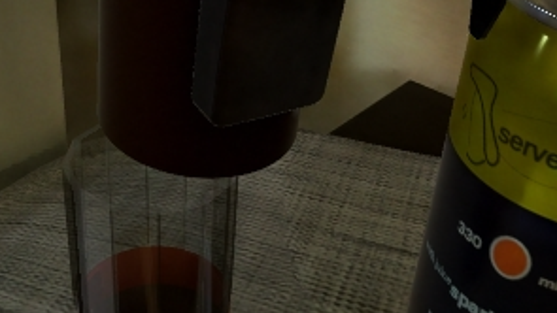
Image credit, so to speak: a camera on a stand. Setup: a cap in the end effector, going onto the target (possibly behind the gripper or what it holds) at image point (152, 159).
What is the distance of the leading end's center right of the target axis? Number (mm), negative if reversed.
8.6

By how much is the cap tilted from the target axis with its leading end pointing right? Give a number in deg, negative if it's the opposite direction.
-4

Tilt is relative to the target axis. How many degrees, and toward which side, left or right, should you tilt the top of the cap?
4 degrees, left

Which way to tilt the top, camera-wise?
Away from the camera.

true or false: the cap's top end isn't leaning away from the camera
true

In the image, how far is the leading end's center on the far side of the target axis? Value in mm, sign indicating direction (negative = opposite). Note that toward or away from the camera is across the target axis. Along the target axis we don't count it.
9.2

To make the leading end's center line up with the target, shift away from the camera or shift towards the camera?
towards
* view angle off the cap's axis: 55°
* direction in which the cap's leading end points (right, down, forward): [-0.11, 0.79, 0.60]
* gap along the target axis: 4.0 mm
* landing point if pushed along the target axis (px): (197, 133)
